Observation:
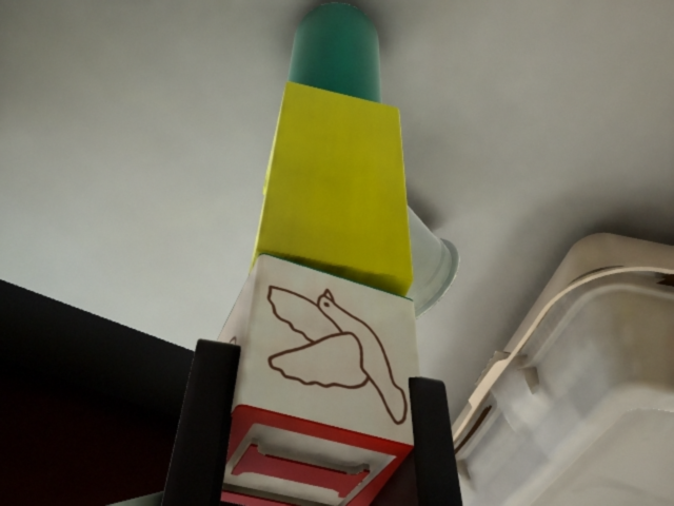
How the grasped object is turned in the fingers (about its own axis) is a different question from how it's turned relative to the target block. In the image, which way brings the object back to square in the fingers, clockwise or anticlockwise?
anticlockwise
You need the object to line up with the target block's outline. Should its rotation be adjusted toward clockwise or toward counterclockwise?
It should be adjusted toward counterclockwise.
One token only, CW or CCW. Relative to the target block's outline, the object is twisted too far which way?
CW
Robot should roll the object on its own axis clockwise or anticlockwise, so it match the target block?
anticlockwise
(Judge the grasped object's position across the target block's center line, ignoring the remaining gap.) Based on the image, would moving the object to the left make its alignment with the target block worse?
Yes
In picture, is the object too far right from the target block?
No
